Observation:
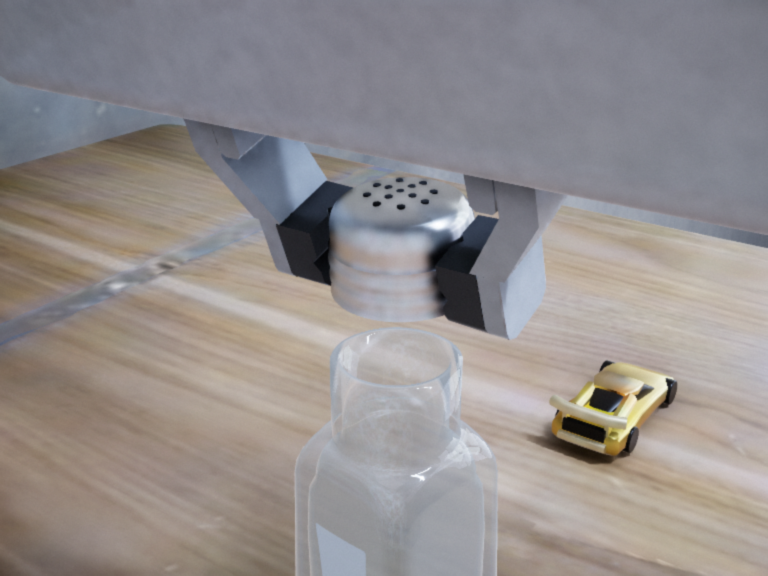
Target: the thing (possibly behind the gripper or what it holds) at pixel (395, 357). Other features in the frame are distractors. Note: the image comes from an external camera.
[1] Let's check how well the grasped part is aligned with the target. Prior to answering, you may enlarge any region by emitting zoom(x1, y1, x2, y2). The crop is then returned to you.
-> zoom(280, 90, 570, 380)
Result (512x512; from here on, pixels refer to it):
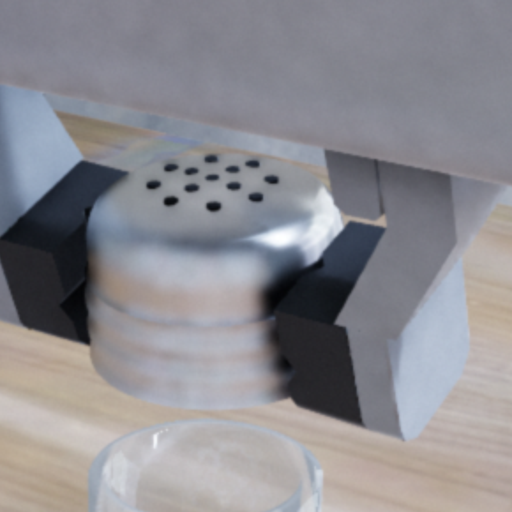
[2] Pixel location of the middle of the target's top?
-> x=204, y=472
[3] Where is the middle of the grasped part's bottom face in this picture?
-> x=219, y=343
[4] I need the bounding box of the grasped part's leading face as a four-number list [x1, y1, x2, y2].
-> [89, 284, 349, 409]
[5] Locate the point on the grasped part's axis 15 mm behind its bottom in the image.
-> x=214, y=234
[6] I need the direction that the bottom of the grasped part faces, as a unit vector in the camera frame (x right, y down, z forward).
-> [0.05, 0.88, 0.48]
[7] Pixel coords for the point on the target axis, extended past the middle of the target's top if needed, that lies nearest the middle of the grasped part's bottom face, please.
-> x=203, y=354
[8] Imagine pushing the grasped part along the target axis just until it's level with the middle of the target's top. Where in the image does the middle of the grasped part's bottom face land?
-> x=219, y=459
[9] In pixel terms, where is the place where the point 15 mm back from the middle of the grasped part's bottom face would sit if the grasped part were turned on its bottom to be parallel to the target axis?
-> x=219, y=231
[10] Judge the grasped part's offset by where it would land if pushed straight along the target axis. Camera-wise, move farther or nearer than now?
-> Nearer
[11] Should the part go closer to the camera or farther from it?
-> Closer
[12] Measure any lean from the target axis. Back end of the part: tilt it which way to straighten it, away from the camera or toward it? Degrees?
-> Away from the camera, 4°
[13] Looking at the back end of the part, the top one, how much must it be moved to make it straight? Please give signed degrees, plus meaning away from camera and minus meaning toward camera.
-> +4°
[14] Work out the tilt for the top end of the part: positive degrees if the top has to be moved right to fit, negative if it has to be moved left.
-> +2°
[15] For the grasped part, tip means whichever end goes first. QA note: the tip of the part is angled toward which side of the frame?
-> Right
